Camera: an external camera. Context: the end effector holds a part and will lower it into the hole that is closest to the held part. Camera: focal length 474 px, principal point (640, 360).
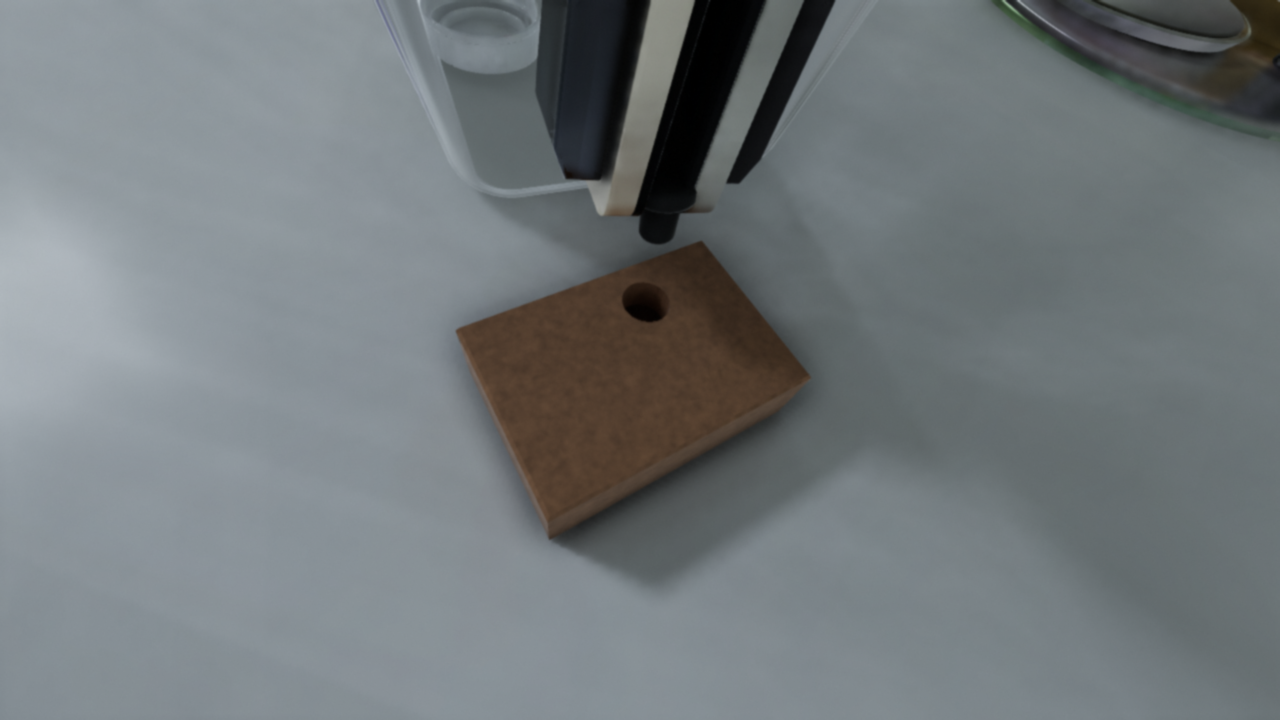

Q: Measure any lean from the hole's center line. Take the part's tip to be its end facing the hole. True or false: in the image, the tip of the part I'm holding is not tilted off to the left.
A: True

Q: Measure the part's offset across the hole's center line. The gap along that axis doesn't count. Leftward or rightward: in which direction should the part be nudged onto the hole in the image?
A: Rightward

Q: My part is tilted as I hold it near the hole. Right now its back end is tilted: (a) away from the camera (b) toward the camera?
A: a

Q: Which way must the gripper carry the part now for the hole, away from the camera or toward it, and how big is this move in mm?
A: Toward the camera, 4.7 mm.
